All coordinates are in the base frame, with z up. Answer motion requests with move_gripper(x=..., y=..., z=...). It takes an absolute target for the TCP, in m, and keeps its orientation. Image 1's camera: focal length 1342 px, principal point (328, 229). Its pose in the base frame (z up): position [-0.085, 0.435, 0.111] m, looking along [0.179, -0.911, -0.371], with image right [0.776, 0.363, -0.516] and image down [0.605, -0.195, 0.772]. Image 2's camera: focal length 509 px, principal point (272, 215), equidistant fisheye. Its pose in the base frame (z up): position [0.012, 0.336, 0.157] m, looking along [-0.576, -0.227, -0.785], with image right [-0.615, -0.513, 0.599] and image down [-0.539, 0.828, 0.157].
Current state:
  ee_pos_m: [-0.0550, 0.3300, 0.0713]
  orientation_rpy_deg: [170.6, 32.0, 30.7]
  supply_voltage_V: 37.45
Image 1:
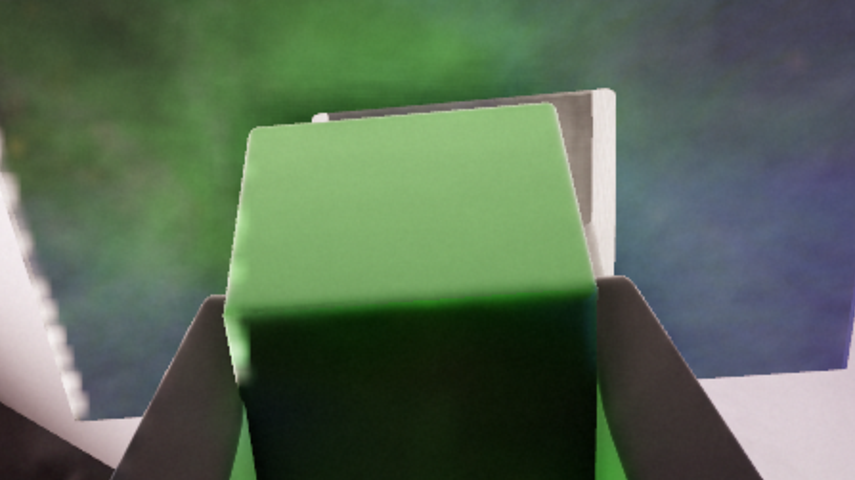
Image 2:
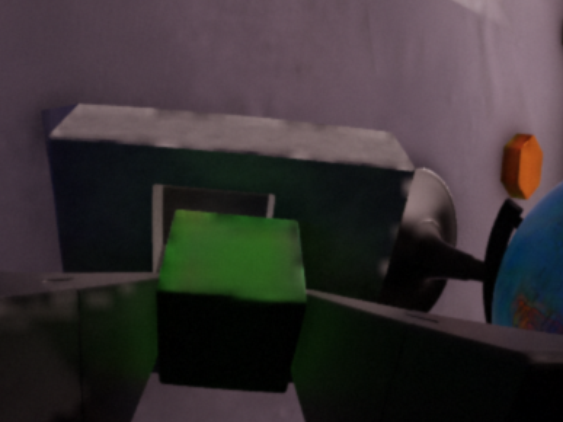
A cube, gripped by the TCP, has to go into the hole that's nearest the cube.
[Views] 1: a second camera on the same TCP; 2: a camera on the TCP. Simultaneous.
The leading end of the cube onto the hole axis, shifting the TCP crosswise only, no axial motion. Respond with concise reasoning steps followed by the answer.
Now at [-0.0550, 0.3300, 0.0713]
Move by [0.0055, 0.0009, -0.0022]
x: -0.0550 + 0.0055 = -0.0495
y: 0.3300 + 0.0009 = 0.3309
z: 0.0713 - 0.0022 = 0.0691
Answer: move_gripper(x=-0.0495, y=0.3309, z=0.0691)

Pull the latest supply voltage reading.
37.45 V
